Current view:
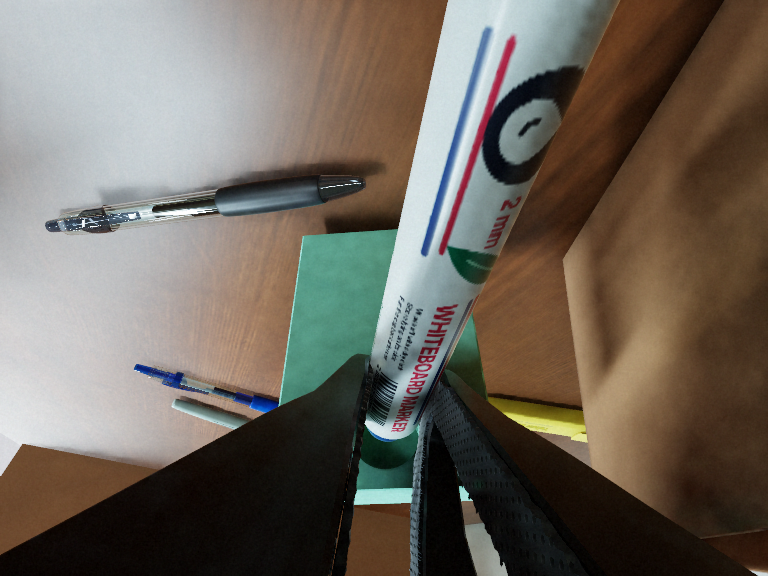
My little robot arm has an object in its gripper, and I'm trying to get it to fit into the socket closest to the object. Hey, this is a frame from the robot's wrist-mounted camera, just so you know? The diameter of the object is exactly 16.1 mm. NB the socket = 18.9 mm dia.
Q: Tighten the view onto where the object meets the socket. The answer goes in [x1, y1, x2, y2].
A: [290, 290, 520, 520]
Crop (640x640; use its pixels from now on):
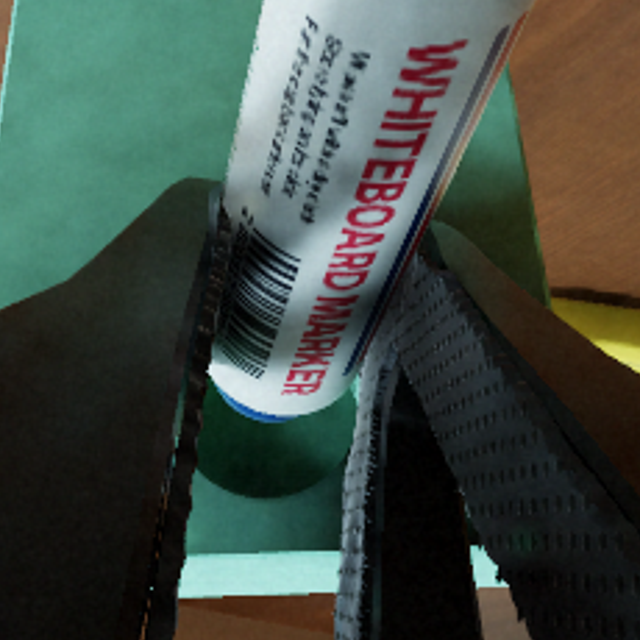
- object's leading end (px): [268, 366]
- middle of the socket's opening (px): [266, 397]
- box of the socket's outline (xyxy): [171, 304, 362, 499]
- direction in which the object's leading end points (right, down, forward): [-0.14, 0.65, 0.74]
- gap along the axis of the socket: 1.5 mm
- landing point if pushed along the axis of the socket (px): [269, 371]
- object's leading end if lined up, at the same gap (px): [265, 392]
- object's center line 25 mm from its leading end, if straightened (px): [245, 263]
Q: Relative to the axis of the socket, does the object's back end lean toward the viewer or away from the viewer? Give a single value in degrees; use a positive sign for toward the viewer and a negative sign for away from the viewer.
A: -2
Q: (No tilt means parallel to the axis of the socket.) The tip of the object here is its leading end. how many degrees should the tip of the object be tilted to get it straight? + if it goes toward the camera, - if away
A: -2°
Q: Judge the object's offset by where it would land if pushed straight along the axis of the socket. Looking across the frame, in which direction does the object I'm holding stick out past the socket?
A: To the right.
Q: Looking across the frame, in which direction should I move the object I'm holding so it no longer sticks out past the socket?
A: To the left.
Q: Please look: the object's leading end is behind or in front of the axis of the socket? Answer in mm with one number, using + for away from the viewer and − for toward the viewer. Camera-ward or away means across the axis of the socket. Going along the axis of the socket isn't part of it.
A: +2.3
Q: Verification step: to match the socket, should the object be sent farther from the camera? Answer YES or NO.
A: NO
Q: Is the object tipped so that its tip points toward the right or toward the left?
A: Its tip points toward the left.
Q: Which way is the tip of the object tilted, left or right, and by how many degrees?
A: Left, 13 degrees
